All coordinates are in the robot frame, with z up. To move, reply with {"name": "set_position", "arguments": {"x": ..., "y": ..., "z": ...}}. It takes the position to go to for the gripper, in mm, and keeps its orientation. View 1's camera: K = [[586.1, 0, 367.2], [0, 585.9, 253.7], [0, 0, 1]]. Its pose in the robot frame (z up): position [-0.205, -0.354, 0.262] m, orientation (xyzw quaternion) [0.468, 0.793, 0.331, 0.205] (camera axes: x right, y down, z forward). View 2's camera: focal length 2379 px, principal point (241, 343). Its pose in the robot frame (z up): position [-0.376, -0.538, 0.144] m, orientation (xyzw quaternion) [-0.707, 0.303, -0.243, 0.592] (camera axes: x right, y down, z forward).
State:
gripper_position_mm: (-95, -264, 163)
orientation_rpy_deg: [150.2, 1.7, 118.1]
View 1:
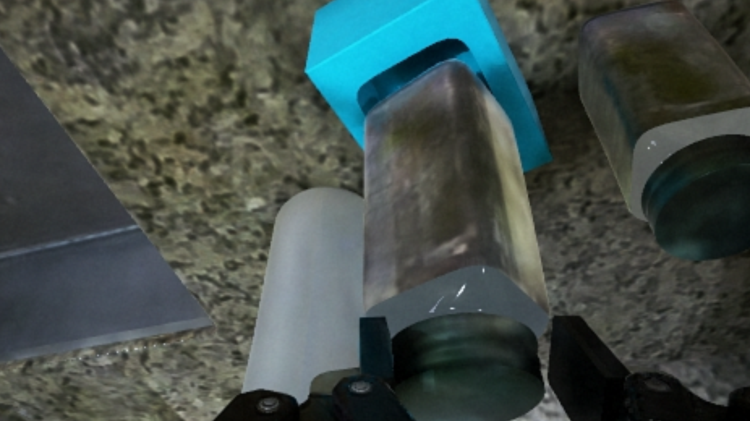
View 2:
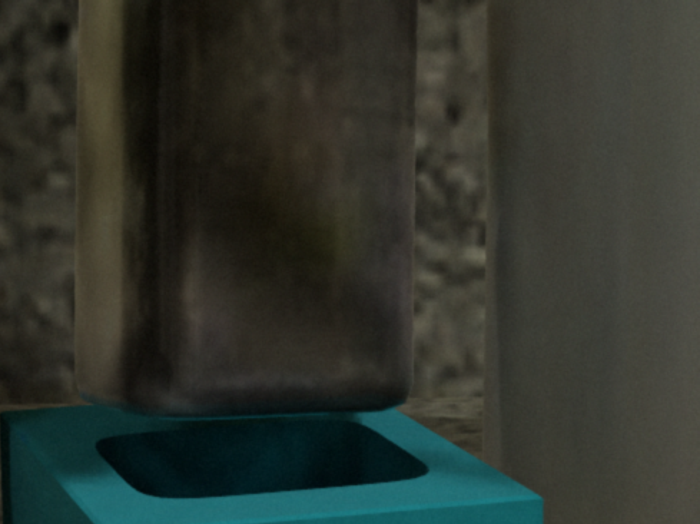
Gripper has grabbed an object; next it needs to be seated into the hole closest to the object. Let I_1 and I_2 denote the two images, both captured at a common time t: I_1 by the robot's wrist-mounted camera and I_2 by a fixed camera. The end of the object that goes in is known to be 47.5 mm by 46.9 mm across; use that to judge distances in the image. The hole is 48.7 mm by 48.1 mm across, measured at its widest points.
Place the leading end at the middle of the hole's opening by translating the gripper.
{"name": "set_position", "arguments": {"x": -93, "y": -266, "z": 155}}
